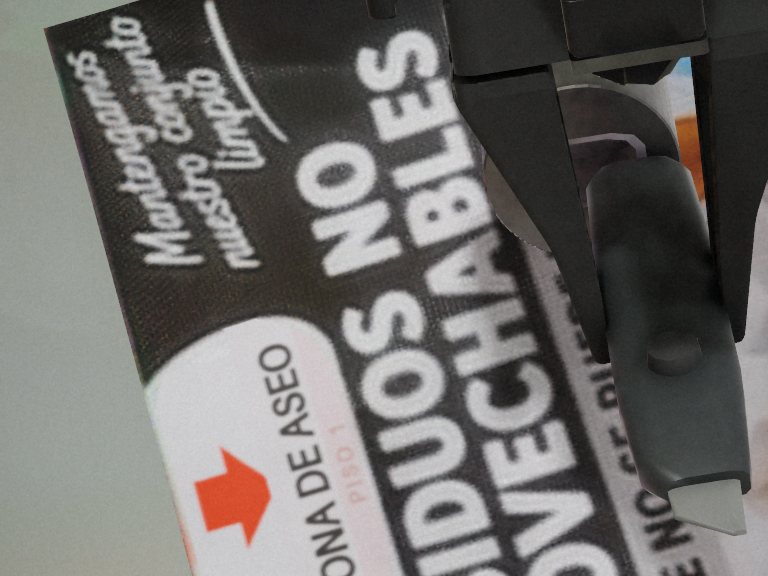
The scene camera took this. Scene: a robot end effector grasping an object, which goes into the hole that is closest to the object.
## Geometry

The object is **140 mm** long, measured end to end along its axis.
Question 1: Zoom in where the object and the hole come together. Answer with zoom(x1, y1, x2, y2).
zoom(338, 10, 768, 440)
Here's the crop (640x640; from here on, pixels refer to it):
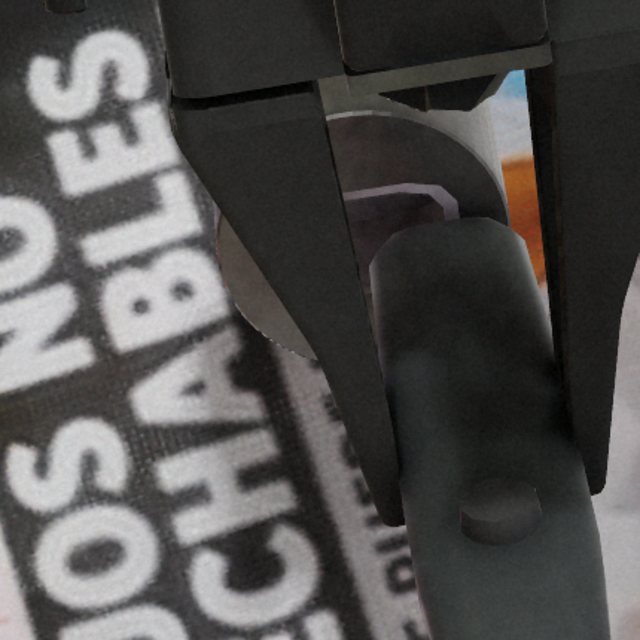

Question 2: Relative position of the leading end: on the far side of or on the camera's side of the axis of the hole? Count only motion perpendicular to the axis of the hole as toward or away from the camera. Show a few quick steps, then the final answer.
Leading end at [444, 247], hole at [363, 242]
Gap along the axis ≈ 0.4 mm
Pushed straight in, it lands at [444, 246]
Its miss has a component of 14.9 px away from the camera
Scale that way ≈ 5.46 px/mm
Offset = 14.9 / 5.46 = 2.7 mm
Answer: Far side

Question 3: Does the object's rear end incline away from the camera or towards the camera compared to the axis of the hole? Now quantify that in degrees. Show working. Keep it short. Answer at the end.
If it were straight, the object would be seen about 31° from end-on
It's seen about 31° from end-on
Its rear end leans 31 - 31 = 0°
Answer: 0°

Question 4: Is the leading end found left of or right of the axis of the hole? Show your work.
Leading end at [444, 247], hole at [363, 242]
Gap along the axis ≈ 0.4 mm
Pushed straight in, it lands at [444, 246]
Its miss has a component of 79.5 px right
Scale that way ≈ 6.35 px/mm
Offset = 79.5 / 6.35 = 12.5 mm
Answer: Right

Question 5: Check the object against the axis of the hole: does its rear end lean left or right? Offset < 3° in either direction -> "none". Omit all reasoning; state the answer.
none

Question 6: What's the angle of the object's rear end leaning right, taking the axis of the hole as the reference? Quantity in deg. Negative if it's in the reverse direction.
1
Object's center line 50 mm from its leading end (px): [477, 418]
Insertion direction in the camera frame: [0.00, -0.53, 0.85]
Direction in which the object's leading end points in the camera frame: [-0.03, -0.54, 0.84]
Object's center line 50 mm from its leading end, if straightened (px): [469, 417]
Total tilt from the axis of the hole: 1°
